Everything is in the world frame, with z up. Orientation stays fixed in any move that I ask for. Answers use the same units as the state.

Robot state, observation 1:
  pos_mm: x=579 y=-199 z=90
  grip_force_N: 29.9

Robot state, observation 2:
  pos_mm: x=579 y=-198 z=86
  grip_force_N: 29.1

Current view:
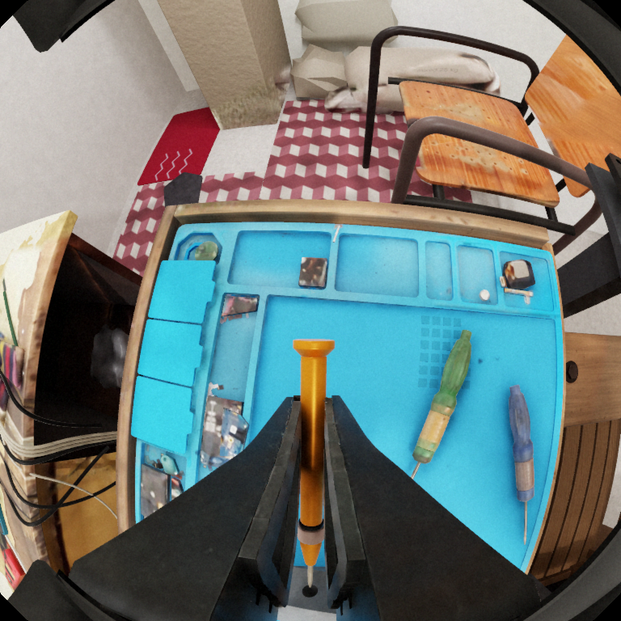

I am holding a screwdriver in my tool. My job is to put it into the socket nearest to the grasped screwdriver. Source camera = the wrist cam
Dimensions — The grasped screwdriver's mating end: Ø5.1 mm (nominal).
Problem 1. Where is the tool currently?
x=579 y=-198 z=86
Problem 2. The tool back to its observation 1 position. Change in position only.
x=0 y=-1 z=4
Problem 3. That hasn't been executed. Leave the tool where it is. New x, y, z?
x=579 y=-198 z=86
